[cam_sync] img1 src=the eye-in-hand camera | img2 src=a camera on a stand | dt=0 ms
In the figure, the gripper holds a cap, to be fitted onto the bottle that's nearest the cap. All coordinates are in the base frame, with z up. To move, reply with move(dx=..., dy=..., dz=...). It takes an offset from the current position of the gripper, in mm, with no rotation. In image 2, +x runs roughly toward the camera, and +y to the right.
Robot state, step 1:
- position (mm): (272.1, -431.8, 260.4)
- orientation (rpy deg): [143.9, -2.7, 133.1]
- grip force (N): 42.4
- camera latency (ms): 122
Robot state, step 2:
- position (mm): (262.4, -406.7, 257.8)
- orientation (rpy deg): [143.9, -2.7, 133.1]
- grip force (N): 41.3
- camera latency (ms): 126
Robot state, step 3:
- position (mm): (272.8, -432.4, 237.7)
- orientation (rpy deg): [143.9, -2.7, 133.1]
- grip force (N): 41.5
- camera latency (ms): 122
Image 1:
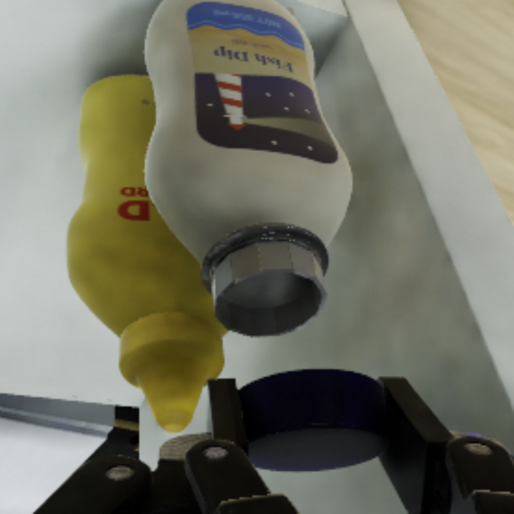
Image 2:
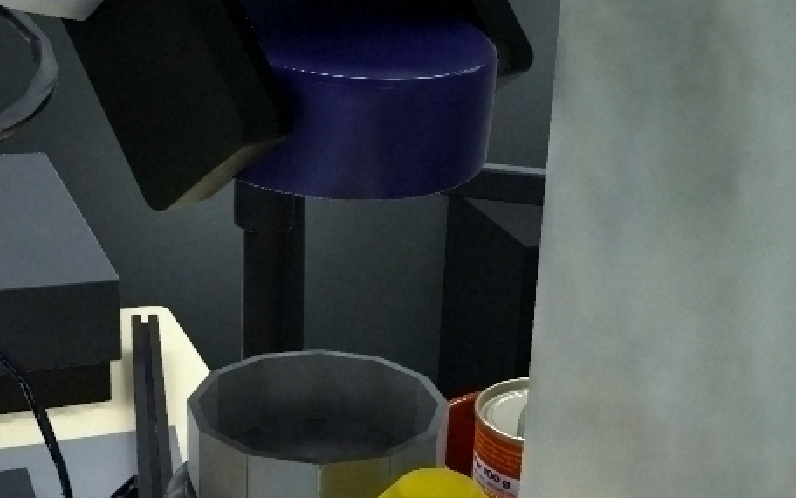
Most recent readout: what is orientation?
[143.9, -2.7, 133.1]

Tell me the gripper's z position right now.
237.7

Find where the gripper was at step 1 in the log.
(272.1, -431.8, 260.4)

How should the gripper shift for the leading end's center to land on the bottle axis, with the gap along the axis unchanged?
move(dx=5.9, dy=-0.9, dz=0.0)
